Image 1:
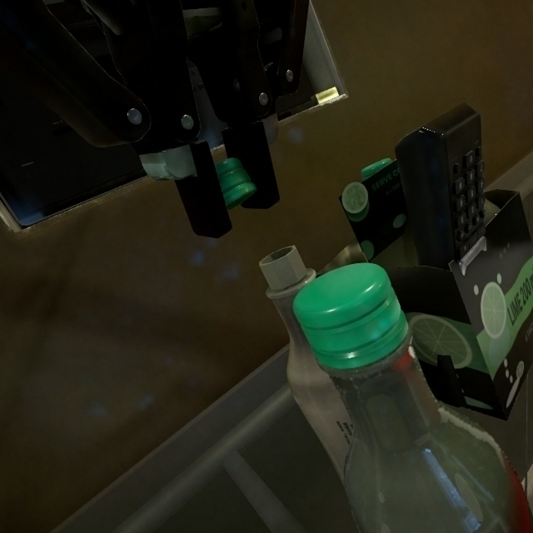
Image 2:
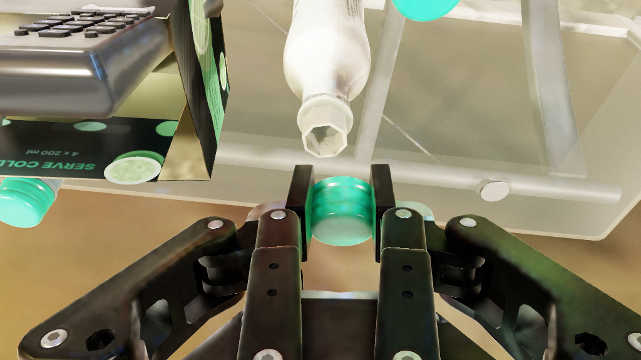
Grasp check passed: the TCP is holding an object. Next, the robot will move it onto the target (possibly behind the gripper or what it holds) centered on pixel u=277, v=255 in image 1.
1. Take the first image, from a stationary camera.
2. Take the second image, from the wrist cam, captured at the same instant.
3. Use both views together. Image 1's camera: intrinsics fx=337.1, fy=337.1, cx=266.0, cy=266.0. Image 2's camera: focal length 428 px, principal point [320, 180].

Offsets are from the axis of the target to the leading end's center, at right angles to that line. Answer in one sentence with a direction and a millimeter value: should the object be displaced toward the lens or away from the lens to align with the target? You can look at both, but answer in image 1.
It should be displaced 2 mm away from the lens.
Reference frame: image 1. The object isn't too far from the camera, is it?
No, it isn't.
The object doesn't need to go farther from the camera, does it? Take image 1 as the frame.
Yes, it does.
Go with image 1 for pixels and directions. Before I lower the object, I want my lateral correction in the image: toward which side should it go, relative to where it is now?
The right.
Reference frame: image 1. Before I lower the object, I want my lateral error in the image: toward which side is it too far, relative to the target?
The left.
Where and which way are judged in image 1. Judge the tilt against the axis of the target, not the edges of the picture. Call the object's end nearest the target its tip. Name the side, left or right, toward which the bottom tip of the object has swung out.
right
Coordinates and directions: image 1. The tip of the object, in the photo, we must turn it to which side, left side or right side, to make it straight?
left
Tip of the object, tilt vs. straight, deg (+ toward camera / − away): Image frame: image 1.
8°
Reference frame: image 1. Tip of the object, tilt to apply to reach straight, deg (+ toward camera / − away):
-8°
